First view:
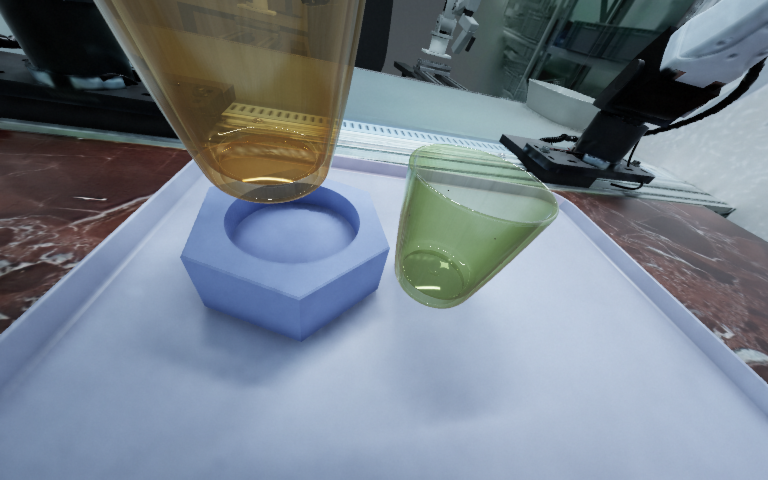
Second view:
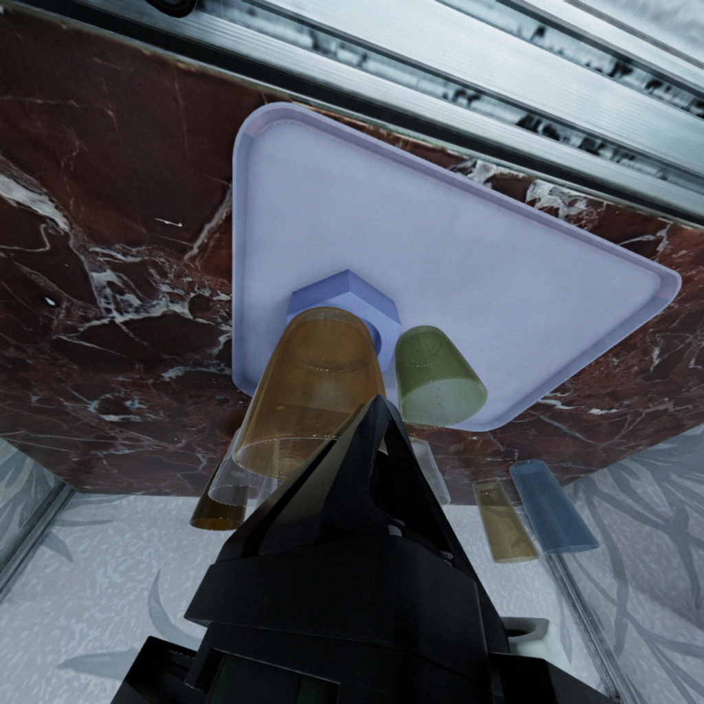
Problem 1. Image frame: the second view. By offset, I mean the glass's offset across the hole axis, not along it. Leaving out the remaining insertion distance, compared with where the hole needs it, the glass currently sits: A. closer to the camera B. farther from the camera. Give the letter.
A
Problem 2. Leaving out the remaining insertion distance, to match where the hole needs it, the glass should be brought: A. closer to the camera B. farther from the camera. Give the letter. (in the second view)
B
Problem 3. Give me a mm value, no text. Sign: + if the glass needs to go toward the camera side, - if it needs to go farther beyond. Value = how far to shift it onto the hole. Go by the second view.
-24
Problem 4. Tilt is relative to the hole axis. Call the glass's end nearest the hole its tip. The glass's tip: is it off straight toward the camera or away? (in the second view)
Toward, by 7°.
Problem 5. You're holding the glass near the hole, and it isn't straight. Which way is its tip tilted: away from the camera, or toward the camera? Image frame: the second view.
toward
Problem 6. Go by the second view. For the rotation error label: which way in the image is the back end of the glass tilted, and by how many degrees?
Left, 2°
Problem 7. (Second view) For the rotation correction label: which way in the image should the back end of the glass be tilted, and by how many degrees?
Right, 2°
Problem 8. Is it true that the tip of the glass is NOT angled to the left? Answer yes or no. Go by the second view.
yes
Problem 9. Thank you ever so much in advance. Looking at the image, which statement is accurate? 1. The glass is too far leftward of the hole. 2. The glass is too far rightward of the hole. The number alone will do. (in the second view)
1
